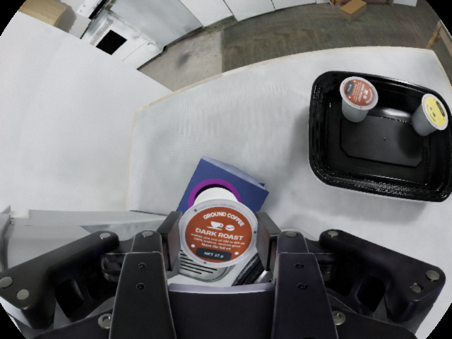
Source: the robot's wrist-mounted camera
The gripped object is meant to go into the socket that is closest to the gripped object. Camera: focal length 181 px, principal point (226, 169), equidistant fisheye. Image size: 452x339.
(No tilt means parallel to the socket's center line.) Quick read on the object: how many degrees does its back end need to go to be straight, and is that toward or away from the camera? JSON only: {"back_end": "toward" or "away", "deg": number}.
{"back_end": "toward", "deg": 3}

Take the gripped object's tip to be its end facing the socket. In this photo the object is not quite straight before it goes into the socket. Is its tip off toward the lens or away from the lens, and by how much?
Toward the lens, 3°

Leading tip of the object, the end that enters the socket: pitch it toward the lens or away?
Away

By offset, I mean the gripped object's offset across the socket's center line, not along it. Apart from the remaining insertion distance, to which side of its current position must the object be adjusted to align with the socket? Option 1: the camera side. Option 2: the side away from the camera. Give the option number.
2

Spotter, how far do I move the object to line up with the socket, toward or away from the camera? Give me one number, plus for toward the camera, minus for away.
-6 mm

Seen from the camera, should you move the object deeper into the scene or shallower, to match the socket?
Deeper
